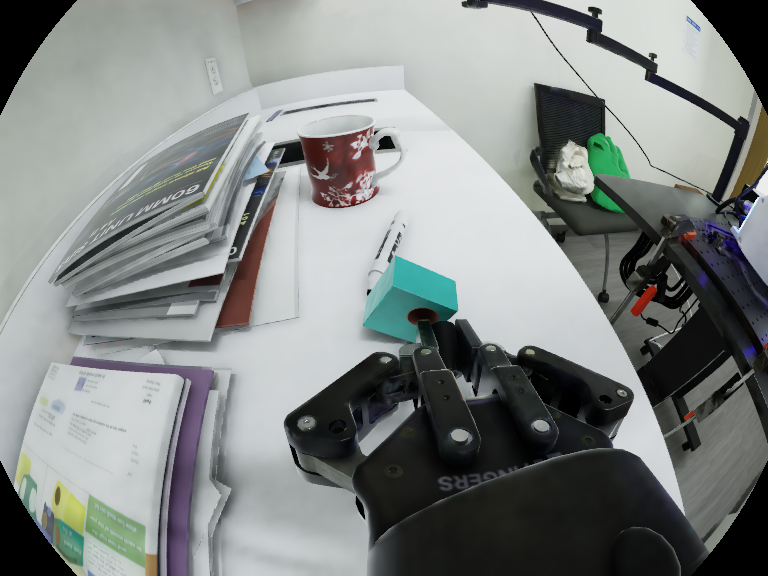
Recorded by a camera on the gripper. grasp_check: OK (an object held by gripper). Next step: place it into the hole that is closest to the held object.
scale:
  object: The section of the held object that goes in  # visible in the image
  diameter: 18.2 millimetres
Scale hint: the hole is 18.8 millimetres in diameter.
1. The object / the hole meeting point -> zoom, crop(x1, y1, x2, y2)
crop(380, 280, 510, 410)
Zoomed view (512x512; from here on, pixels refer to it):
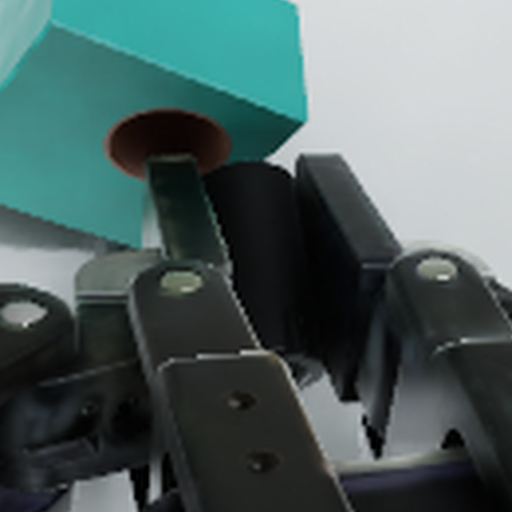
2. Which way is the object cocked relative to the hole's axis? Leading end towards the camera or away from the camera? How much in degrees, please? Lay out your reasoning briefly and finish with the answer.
If it were straight, the object would be seen about 55° from end-on
It's seen about 60° from end-on
Its back end leans 60 - 55 = 5° away from the camera, so its leading end points towards the camera
Answer: towards, 5°
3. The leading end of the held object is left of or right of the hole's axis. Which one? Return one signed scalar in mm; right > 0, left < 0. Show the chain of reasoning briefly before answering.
Leading end at (242, 186), hole at (167, 147)
Gap along the axis ≈ 6.1 mm
Pushed straight in, it lands at (241, 155)
Its miss has a component of 73.7 px right
Scale that way ≈ 6.27 px/mm
Offset = 73.7 / 6.27 = 11.8 mm
Answer: 11.8
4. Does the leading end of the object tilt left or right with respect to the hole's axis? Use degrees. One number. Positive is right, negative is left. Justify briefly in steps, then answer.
Leading end at (242, 186)
20 mm back along its center line: (257, 302)
If it were straight, that would be at (246, 298)
The difference has a component of 11.4 px right
At about 6.77 px/mm, that's 11.4 / 6.77 = 1.7 mm
Its back end leans asin(1.7 / 20) = 5° that way, so its leading end points left
Answer: -5
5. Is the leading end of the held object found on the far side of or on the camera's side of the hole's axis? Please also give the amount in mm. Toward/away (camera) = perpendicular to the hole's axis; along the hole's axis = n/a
far side, 2.6 mm
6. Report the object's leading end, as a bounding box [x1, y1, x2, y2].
[190, 159, 294, 212]
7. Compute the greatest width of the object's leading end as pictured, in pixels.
105 px
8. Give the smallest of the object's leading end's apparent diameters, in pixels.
52 px
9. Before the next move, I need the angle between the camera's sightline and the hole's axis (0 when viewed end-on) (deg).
53°
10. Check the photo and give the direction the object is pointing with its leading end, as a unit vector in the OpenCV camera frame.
[-0.01, -0.78, 0.62]
